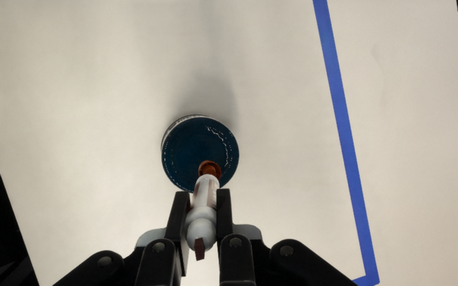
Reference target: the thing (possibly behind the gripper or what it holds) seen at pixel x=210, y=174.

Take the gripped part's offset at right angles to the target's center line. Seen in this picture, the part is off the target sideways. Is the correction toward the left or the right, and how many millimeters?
Toward the right, 3.8 mm
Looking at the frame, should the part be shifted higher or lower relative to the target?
Higher
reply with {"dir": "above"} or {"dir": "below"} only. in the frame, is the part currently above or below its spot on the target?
{"dir": "below"}
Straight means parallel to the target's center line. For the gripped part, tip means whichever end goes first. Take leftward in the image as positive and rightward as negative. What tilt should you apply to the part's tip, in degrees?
7.7°
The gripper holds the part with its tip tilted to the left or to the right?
The tip is tilted to the right.
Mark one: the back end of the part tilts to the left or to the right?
left
